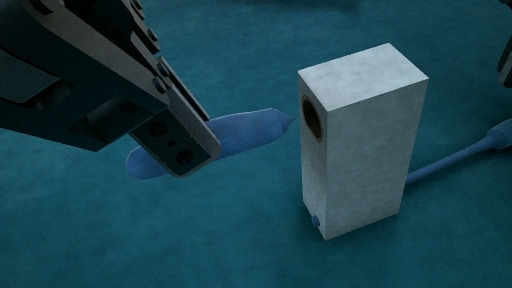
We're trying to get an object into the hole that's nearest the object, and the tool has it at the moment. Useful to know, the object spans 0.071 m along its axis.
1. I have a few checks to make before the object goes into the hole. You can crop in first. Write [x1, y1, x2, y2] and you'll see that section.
[160, 60, 340, 240]
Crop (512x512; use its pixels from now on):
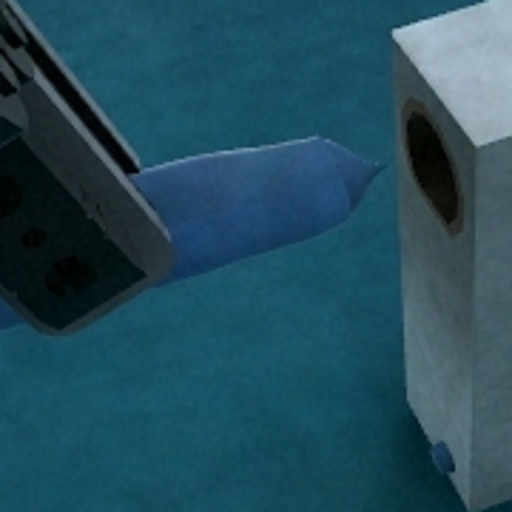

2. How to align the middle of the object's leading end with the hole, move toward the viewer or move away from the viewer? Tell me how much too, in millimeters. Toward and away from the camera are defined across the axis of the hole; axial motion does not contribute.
away, 3.7 mm

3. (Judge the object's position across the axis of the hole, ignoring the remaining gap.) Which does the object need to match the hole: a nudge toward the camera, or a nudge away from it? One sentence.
It needs a nudge away from the camera.

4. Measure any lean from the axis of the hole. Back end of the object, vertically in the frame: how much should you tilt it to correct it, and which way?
3°, down

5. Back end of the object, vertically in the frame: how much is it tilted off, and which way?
3°, up

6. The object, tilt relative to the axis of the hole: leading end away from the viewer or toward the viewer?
toward

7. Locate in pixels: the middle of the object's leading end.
(388, 165)

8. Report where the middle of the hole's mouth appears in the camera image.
(431, 168)

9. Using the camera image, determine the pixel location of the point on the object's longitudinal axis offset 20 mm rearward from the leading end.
(255, 201)

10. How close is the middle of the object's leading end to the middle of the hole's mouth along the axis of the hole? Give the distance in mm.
7.2 mm

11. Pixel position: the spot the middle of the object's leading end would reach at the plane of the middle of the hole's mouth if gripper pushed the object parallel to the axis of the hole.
(433, 150)
